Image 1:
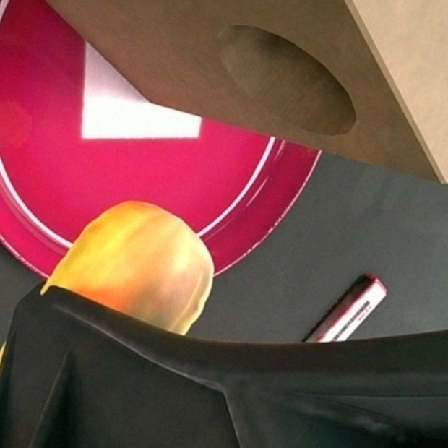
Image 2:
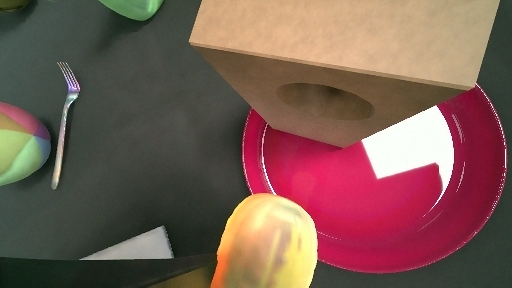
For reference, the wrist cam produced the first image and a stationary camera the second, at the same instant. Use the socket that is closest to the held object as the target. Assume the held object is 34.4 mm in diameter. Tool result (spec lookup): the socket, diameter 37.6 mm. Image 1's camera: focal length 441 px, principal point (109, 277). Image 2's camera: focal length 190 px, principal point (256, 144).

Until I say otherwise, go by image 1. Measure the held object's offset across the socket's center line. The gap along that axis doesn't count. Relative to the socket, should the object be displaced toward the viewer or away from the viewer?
Away from the viewer
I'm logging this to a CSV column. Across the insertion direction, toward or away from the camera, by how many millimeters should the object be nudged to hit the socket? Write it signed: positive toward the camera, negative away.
-5.7
